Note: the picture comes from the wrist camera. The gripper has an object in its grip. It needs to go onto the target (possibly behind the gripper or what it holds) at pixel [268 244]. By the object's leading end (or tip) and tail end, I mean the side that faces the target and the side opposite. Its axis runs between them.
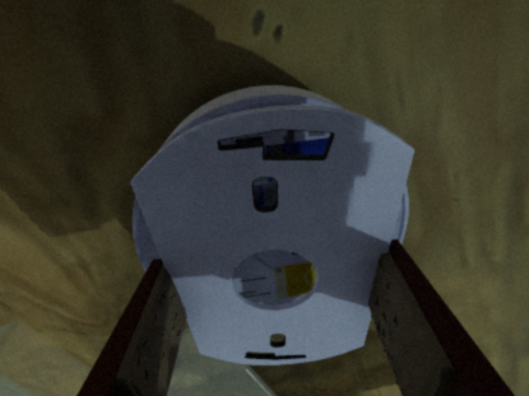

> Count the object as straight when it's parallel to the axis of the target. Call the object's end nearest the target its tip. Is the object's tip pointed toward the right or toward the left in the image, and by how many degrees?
Toward the right, 4.4°
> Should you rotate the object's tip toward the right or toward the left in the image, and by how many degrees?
Toward the left, 4.4°
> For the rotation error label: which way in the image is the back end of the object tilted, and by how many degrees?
Left, 4.4°
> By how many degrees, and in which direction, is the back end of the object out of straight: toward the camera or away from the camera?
4.8°, away from the camera
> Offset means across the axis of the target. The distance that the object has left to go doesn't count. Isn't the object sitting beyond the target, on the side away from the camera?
No
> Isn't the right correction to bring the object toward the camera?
No
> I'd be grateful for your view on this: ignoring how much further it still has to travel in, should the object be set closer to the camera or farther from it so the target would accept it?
farther
